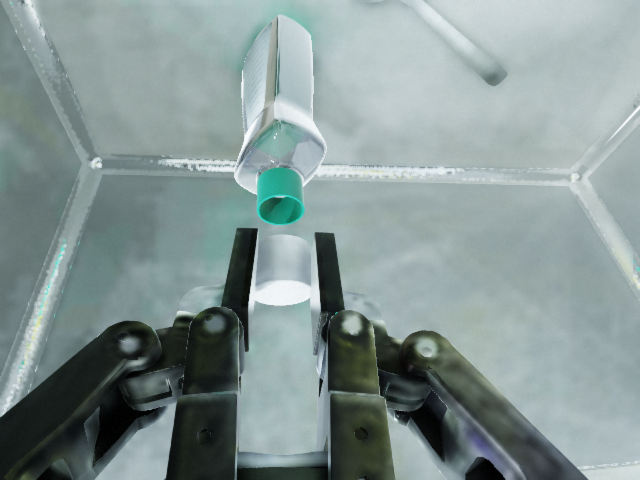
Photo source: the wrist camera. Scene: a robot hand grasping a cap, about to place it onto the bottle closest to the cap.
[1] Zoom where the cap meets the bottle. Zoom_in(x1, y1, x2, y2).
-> zoom_in(190, 130, 380, 320)
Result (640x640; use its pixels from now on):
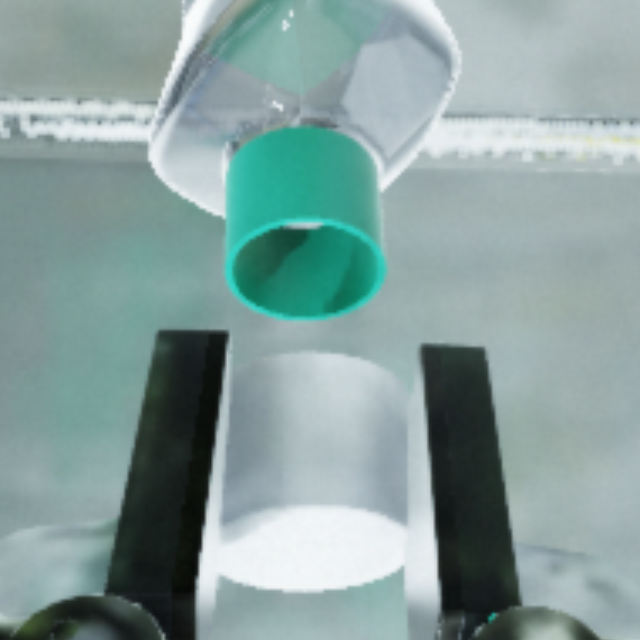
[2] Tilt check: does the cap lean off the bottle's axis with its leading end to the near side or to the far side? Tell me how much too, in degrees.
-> near side, 4°
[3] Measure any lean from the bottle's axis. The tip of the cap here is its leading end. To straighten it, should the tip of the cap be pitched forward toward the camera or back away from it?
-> The tip should be pitched back away from the camera.
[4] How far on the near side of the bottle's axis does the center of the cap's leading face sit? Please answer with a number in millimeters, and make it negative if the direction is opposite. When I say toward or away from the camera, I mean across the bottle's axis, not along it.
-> 2.9
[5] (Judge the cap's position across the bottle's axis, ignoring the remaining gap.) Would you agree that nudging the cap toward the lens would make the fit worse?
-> Yes
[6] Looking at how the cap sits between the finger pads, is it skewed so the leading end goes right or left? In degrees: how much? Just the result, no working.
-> left, 2°
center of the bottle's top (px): [306, 272]
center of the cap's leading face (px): [308, 405]
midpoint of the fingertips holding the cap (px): [314, 419]
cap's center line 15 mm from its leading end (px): [309, 526]
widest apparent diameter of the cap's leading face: 206 px
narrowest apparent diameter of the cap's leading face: 101 px
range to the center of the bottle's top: 16.5 cm
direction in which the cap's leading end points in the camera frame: [-0.06, -0.86, 0.51]
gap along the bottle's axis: 22.0 mm
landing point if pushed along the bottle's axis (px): [302, 257]
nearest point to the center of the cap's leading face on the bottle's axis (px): [311, 419]
